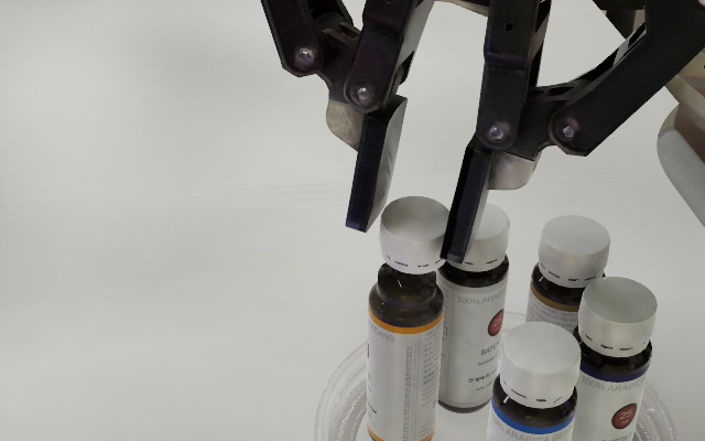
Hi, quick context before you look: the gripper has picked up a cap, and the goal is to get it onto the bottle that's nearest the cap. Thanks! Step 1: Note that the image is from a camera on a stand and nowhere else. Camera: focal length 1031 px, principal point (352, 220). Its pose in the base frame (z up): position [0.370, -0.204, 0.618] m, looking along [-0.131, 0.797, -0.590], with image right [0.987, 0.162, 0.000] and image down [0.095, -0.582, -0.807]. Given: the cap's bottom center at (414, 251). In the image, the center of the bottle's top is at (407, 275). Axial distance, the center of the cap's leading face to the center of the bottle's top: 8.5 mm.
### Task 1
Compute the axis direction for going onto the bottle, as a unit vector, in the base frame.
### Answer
[0.00, 0.00, -1.00]

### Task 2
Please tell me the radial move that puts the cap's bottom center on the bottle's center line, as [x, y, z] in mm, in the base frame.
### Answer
[-1.8, -1.4, 0.0]

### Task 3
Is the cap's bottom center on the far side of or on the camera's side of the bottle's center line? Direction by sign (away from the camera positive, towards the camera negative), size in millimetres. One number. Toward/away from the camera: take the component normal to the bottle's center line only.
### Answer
+1.2

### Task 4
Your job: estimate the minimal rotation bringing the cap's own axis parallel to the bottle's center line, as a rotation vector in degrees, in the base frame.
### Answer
[-4, -1, 0]

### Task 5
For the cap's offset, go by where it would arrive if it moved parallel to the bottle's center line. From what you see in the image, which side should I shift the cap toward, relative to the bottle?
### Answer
The left

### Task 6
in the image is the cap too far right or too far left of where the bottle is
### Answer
too far right

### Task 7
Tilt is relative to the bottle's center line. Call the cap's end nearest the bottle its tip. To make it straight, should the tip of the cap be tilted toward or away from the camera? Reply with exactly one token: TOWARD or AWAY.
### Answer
TOWARD

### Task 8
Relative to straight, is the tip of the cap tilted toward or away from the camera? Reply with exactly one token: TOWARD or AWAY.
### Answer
AWAY

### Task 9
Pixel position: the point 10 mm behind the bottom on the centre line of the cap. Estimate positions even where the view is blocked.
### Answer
(416, 226)

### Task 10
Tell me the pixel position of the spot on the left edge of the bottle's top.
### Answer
(377, 273)

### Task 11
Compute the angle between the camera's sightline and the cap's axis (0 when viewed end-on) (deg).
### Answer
48

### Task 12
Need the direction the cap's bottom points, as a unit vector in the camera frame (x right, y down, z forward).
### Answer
[-0.01, 0.76, 0.65]

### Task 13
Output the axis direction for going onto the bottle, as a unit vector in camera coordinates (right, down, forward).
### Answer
[0.00, 0.81, 0.59]

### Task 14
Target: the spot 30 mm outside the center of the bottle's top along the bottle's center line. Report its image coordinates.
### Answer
(410, 195)

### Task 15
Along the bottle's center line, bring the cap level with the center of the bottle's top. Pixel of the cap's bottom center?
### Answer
(413, 272)

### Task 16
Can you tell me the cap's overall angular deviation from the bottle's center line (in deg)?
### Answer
4
